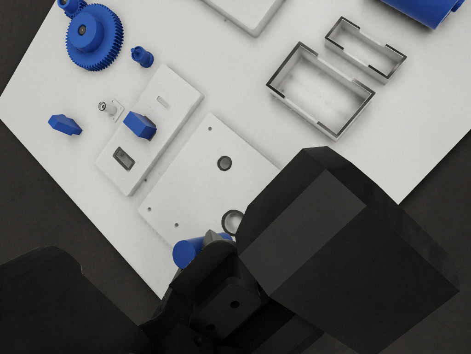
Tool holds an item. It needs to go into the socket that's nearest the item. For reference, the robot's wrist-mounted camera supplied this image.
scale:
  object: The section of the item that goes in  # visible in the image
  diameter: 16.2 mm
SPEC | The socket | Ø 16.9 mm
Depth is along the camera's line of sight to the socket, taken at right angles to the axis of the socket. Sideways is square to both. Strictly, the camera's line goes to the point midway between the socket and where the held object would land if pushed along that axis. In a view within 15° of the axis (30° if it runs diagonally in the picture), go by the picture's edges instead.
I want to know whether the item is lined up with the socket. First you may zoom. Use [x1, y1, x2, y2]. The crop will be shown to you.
[180, 190, 280, 290]
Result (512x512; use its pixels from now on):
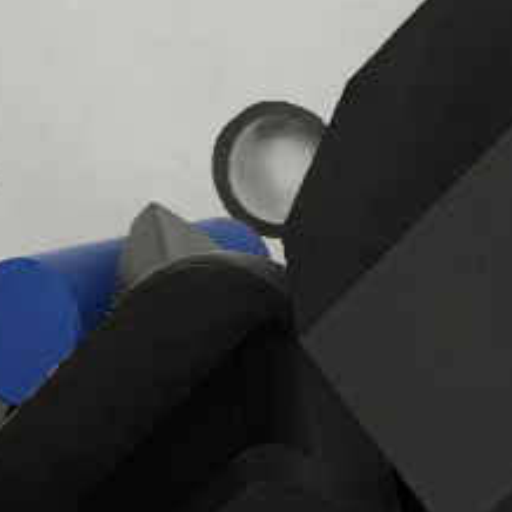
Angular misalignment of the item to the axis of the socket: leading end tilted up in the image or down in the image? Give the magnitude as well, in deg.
down, 7 degrees
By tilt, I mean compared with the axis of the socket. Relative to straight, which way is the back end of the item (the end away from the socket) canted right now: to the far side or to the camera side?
Far side
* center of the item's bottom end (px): (224, 274)
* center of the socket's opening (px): (278, 169)
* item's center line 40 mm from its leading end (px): (65, 320)
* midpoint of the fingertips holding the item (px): (125, 291)
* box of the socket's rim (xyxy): [227, 115, 330, 224]
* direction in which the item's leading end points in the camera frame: [0.43, 0.08, 0.90]
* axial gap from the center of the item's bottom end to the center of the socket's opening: 26.3 mm
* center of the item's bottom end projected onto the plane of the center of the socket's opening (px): (281, 240)
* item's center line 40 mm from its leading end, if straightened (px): (106, 346)
